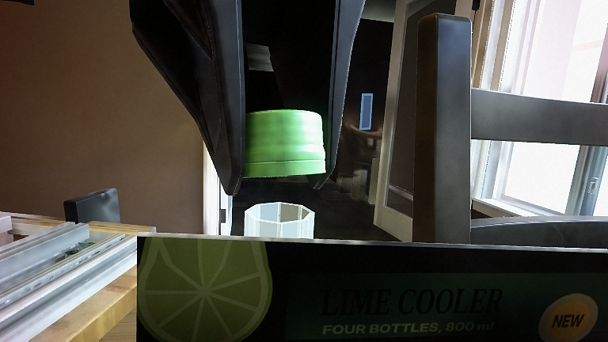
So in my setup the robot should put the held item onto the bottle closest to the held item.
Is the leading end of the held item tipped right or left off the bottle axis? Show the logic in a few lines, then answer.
Leading end at (281, 174)
10 mm back along its center line: (279, 140)
If it were straight, that would be at (282, 140)
The difference has a component of 3.3 px left
At about 3.51 px/mm, that's 3.3 / 3.51 = 0.9 mm
Its top leans asin(0.9 / 10) = 5° that way, so its leading end points right
Final answer: right
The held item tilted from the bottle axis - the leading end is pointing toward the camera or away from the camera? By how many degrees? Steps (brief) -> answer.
If it were straight, the held item would be seen about 79° from end-on
It's seen about 88° from end-on
Its top leans 88 - 79 = 9° away from the camera, so its leading end points toward the camera
Final answer: 9 degrees toward
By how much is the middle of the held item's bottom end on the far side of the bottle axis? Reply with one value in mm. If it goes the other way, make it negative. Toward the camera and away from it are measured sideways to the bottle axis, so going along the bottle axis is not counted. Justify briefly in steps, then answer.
Leading end at (281, 174), bottle at (280, 211)
Gap along the axis ≈ 11.2 mm
Pushed straight on, it lands at (279, 212)
Its miss has a component of 0.2 px toward the camera
Scale that way ≈ 1.06 px/mm
Offset = 0.2 / 1.06 = 0.2 mm
Final answer: -0.2
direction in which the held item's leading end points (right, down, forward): [0.05, 1.00, 0.02]
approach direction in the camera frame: [-0.05, 0.98, 0.17]
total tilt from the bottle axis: 11 degrees
